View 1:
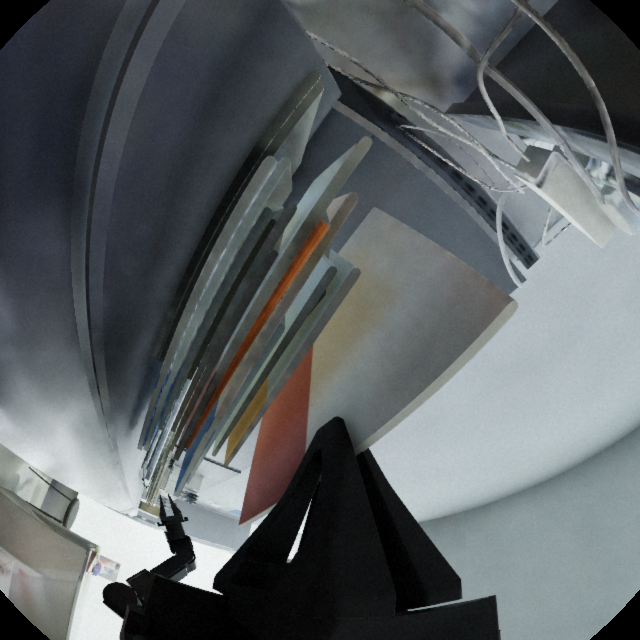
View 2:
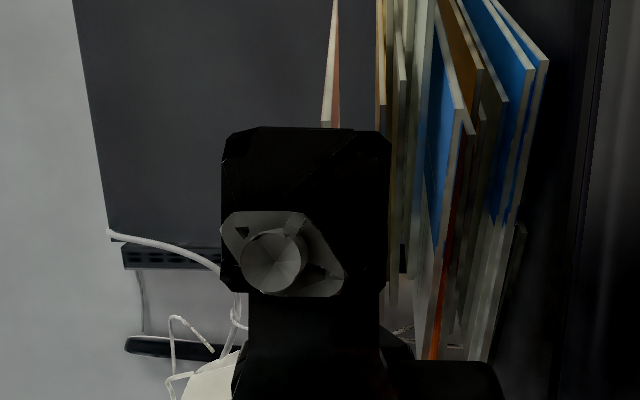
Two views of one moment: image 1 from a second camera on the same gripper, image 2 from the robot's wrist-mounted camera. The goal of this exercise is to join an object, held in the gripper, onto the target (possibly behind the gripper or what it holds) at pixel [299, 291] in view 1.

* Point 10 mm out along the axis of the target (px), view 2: [359, 158]

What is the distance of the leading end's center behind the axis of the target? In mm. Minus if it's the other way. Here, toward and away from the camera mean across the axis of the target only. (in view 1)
-24.2

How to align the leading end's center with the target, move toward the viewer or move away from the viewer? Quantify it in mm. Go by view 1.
Away, 24.2 mm
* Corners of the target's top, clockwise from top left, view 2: [374, 37], [375, 215], [375, 322], [375, 129]
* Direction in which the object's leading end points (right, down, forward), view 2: [1.00, -0.01, -0.05]
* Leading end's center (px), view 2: [338, 179]

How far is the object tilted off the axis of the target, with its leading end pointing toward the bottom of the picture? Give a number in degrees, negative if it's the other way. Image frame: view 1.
-3

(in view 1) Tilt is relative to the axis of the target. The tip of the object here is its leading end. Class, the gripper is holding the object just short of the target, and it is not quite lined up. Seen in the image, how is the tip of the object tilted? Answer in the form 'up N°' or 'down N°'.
up 3°
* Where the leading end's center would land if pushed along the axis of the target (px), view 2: [375, 178]
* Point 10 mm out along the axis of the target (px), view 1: [310, 297]
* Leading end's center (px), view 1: [326, 319]

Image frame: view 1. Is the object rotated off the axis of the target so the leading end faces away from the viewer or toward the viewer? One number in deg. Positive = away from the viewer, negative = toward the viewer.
2

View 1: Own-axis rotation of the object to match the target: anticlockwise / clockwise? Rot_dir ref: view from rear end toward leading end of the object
Clockwise

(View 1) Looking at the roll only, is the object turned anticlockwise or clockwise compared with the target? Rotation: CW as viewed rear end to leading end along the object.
Anticlockwise
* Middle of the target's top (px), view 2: [375, 158]
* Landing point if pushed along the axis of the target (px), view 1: [299, 304]

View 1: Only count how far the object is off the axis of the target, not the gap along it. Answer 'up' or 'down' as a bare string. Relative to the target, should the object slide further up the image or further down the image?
up

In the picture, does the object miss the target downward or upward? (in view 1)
It misses downward in the picture.

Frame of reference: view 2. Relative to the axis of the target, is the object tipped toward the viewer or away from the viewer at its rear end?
Toward

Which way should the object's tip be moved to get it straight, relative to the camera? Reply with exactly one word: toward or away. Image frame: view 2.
toward
